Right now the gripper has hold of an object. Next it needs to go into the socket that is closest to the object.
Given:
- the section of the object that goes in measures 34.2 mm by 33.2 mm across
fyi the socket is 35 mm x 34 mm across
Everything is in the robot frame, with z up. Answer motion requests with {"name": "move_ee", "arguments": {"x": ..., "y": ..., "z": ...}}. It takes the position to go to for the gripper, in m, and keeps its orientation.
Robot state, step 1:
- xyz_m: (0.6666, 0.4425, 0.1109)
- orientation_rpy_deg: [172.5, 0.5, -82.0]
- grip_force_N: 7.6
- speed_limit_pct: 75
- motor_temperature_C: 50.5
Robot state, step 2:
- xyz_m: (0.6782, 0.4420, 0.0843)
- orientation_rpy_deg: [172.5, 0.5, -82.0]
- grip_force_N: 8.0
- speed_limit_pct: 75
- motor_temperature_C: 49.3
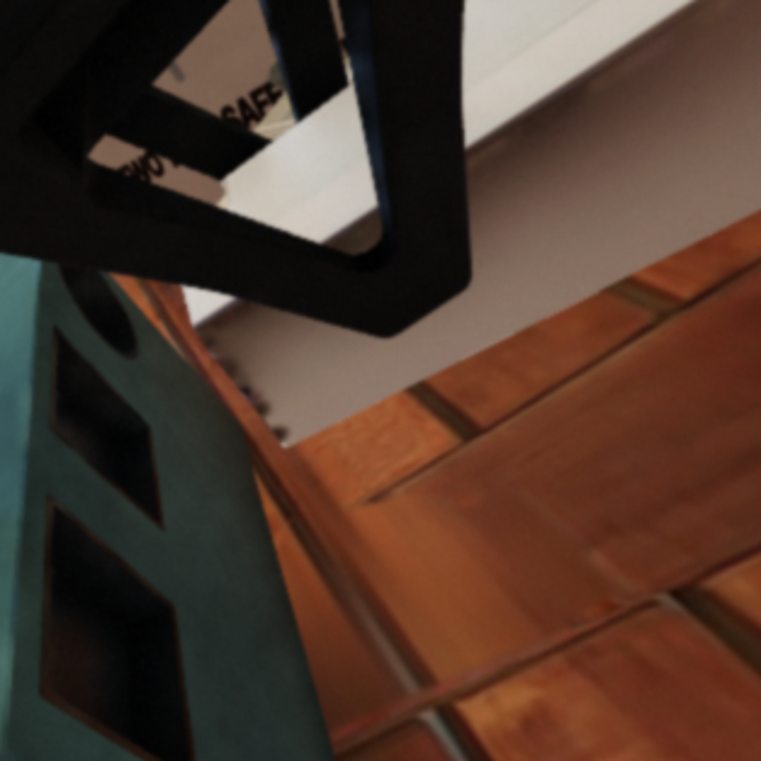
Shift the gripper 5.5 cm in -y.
{"name": "move_ee", "arguments": {"x": 0.6782, "y": 0.3870, "z": 0.0843}}
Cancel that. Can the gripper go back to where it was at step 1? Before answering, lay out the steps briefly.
Now at (0.6782, 0.4420, 0.0843)
Move by (-0.0116, 0.0005, 0.0266)
x: 0.6782 - 0.0116 = 0.6666
y: 0.4420 + 0.0005 = 0.4425
z: 0.0843 + 0.0266 = 0.1109
=> {"name": "move_ee", "arguments": {"x": 0.6666, "y": 0.4425, "z": 0.1109}}
